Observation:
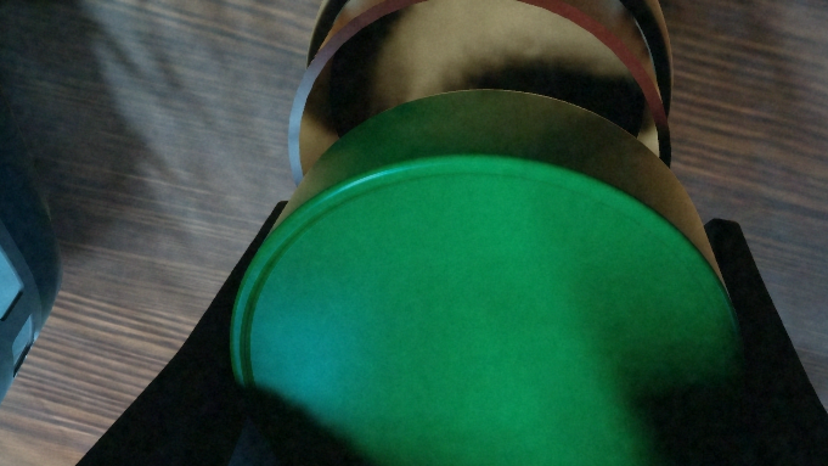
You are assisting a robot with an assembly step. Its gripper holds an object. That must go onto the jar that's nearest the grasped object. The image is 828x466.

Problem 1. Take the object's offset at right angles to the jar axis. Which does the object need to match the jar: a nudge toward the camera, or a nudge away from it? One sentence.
It needs a nudge toward the camera.
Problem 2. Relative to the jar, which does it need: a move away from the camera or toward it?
toward
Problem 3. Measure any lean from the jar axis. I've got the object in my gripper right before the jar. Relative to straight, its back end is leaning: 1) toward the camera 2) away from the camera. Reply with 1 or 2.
1
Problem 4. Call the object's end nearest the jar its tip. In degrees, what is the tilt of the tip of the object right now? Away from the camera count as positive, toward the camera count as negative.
+9.3°
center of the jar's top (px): (473, 176)
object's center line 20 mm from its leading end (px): (477, 388)
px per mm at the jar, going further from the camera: 5.4
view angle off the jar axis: 33.9 deg
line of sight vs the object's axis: 34.8 deg
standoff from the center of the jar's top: 13.6 mm
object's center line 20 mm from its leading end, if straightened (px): (477, 405)
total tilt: 9.3 deg
